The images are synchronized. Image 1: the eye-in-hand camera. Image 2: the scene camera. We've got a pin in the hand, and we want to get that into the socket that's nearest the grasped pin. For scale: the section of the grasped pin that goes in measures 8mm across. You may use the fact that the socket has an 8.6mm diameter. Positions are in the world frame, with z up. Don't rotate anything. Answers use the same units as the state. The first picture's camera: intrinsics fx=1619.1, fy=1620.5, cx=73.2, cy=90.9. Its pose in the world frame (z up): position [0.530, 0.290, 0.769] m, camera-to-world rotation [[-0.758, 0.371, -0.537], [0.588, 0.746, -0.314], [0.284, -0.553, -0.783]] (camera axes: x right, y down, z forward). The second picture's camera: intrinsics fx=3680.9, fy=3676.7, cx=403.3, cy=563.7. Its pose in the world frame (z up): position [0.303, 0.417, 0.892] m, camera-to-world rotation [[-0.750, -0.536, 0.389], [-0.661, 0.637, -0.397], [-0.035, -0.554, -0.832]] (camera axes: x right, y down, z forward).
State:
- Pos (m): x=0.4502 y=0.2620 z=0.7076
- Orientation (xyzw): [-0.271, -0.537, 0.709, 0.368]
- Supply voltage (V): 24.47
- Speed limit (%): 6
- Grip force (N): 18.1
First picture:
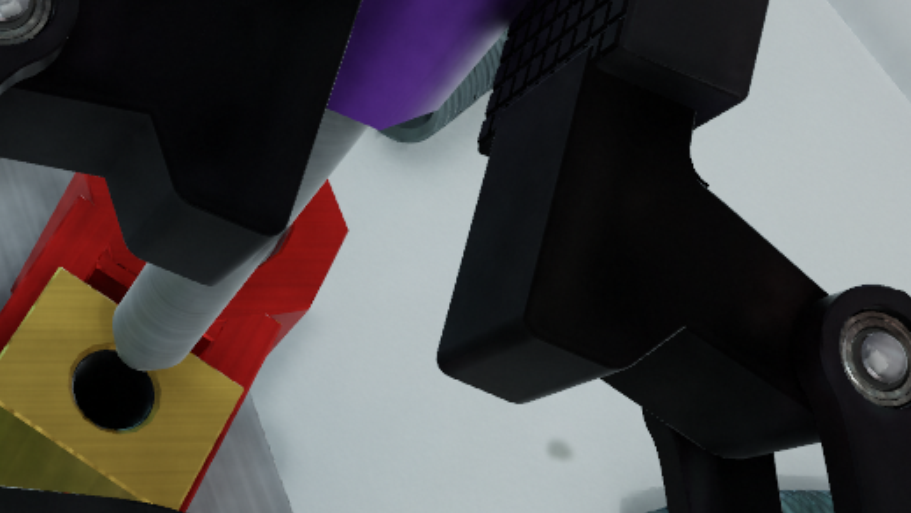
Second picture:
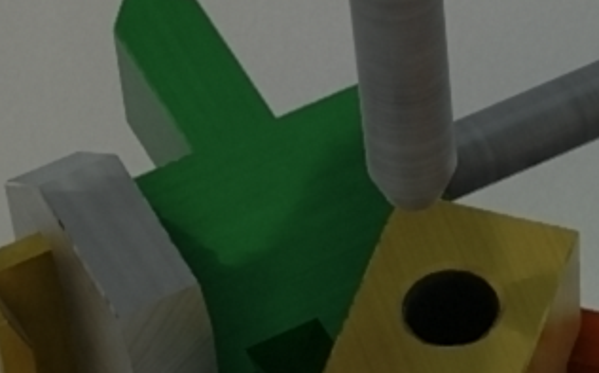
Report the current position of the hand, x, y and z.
x=0.4502 y=0.2620 z=0.7076

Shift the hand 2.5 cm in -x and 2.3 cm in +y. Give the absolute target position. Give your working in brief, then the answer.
Now at x=0.4502 y=0.2620 z=0.7076
Move by x=-0.0250 y=0.0230 z=0.0000
x: 0.4502 - 0.0250 = 0.4252
y: 0.2620 + 0.0230 = 0.2850
z: 0.7076 + 0.0000 = 0.7076
Answer: x=0.4252 y=0.2850 z=0.7076
